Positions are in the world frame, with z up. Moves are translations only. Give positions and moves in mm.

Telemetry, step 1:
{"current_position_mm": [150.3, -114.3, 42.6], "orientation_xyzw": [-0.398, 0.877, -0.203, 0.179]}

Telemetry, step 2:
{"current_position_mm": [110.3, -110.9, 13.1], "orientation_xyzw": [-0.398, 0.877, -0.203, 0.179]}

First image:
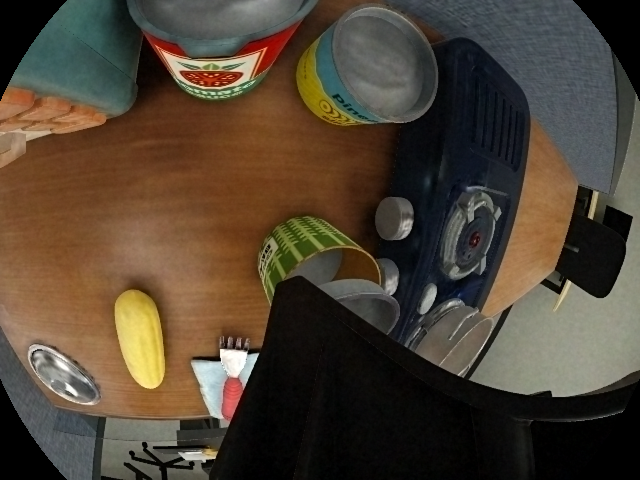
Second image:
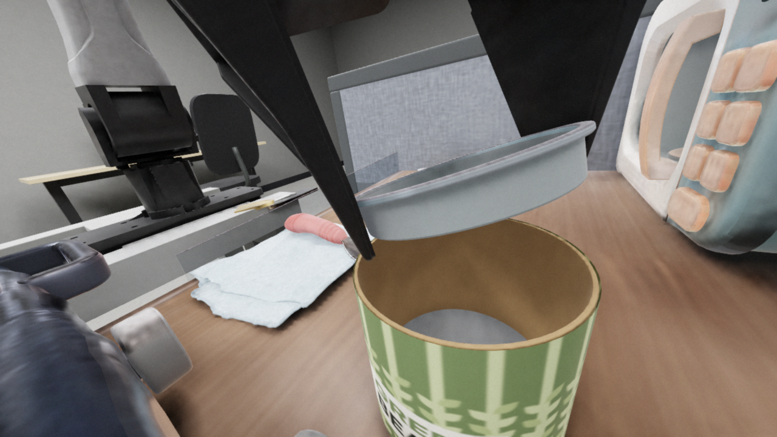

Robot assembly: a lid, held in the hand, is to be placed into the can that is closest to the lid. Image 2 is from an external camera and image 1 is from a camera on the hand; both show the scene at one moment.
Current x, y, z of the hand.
[110.3, -110.9, 13.1]
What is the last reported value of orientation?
[-0.398, 0.877, -0.203, 0.179]
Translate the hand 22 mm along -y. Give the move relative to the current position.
[0.0, -22.0, 0.0]
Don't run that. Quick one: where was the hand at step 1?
[150.3, -114.3, 42.6]
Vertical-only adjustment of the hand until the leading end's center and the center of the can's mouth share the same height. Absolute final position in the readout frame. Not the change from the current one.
[110.3, -110.9, -1.3]
